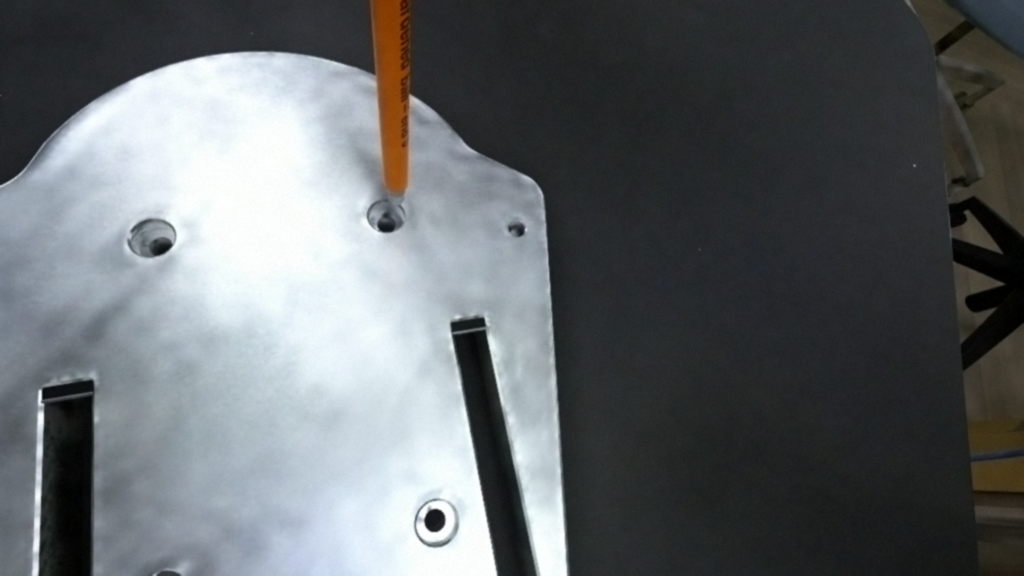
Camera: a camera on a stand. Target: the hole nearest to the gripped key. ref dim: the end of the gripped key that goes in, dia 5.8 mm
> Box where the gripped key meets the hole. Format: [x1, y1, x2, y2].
[340, 140, 450, 250]
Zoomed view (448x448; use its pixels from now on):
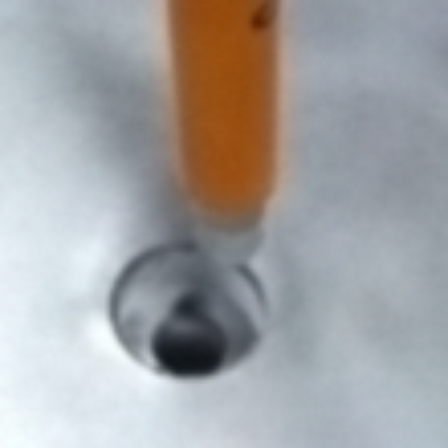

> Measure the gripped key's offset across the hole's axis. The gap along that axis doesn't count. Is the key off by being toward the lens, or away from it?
Away from the lens, 3.3 mm.

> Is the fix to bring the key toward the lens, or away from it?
Toward the lens, 3.3 mm.

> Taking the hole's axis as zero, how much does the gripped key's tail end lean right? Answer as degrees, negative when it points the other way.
-2

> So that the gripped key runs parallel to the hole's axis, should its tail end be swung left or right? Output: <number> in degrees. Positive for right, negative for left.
2

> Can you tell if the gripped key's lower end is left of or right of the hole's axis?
right

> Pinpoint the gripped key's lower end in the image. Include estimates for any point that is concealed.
[231, 246]

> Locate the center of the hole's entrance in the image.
[189, 309]

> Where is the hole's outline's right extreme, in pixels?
[261, 313]

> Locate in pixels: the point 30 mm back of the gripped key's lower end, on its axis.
[224, 30]

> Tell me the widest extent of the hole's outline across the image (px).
145 px

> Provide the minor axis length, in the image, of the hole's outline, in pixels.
124 px

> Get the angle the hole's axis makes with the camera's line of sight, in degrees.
27°

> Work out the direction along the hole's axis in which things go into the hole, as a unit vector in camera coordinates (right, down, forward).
[-0.23, 0.33, 0.92]

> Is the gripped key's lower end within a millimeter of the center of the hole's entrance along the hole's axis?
no

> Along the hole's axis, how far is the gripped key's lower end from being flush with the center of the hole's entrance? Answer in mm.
5.4 mm

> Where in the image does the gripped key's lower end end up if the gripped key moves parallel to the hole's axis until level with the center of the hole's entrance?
[229, 277]

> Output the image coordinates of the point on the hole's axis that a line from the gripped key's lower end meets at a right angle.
[189, 279]

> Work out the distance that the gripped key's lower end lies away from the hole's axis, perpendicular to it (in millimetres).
4.7 mm
